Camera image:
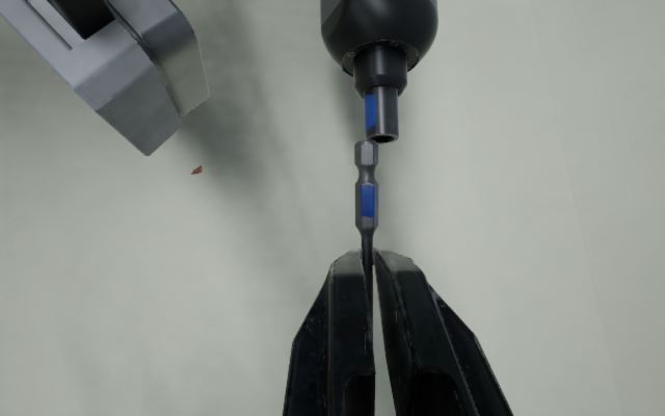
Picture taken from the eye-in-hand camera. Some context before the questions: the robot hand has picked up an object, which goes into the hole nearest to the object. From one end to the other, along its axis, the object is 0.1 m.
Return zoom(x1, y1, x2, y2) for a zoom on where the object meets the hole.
zoom(280, 100, 420, 240)
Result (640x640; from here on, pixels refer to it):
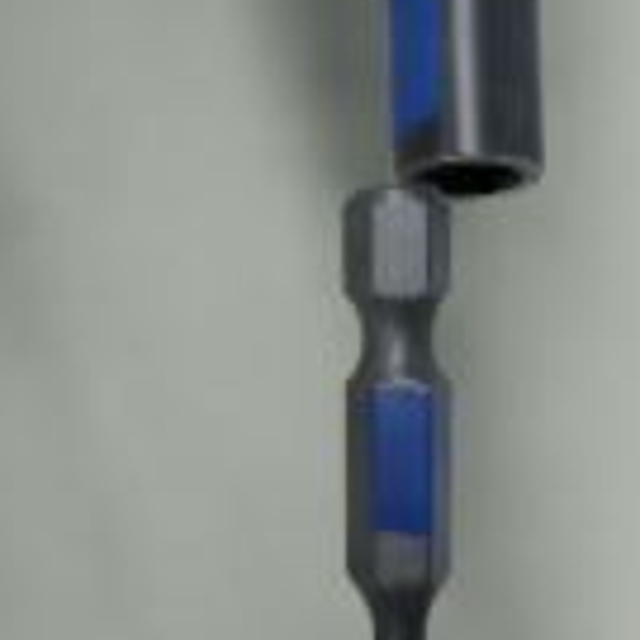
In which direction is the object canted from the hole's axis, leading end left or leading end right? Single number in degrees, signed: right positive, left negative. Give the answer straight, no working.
+1
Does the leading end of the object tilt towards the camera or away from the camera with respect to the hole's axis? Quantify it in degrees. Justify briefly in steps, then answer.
If it were straight, the object would be seen about 74° from end-on
It's seen about 87° from end-on
Its tail end leans 87 - 74 = 13° away from the camera, so its leading end points towards the camera
Answer: towards, 13°
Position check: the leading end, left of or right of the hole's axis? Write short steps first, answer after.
Leading end at (396, 188), hole at (468, 181)
Gap along the axis ≈ 1.2 mm
Pushed straight in, it lands at (395, 169)
Its miss has a component of 72.1 px left
Scale that way ≈ 15.23 px/mm
Offset = 72.1 / 15.23 = 4.7 mm
Answer: left
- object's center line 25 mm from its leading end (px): (398, 564)
